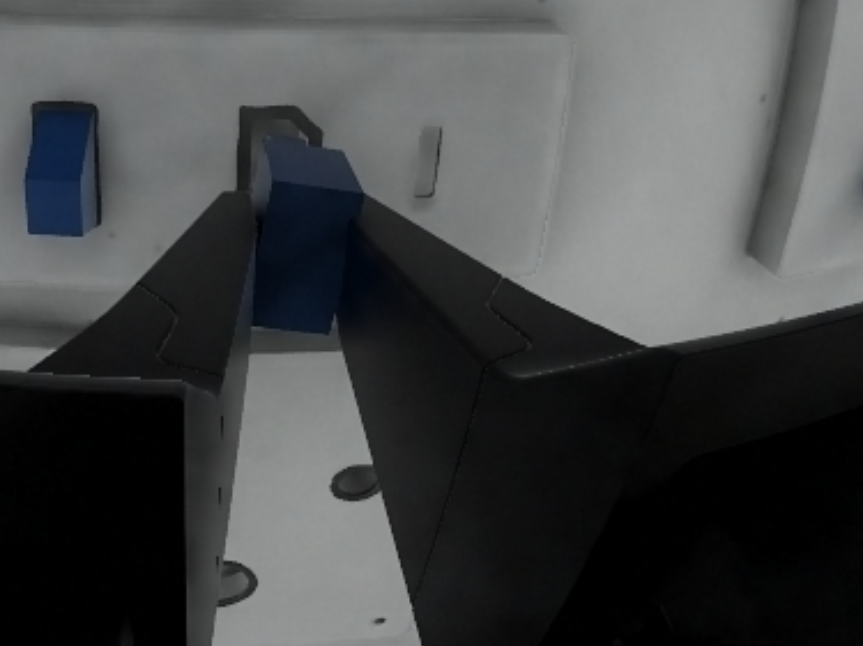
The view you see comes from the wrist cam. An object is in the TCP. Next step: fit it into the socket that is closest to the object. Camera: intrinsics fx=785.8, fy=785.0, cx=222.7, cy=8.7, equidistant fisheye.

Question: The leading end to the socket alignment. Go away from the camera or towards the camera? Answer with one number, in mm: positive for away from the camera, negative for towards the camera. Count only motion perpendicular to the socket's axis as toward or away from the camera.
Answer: +2.7

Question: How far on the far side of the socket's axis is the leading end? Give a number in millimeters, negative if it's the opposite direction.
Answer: -2.7

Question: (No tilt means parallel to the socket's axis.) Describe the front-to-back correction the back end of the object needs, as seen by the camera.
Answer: Leaning away from the camera

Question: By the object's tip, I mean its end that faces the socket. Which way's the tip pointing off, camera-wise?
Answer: Away from the camera.
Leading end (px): (282, 186)
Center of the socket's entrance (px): (278, 168)
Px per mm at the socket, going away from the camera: 5.1
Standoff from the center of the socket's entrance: 13.3 mm
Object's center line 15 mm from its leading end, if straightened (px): (293, 229)
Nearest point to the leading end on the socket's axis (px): (287, 200)
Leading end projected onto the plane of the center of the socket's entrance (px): (274, 154)
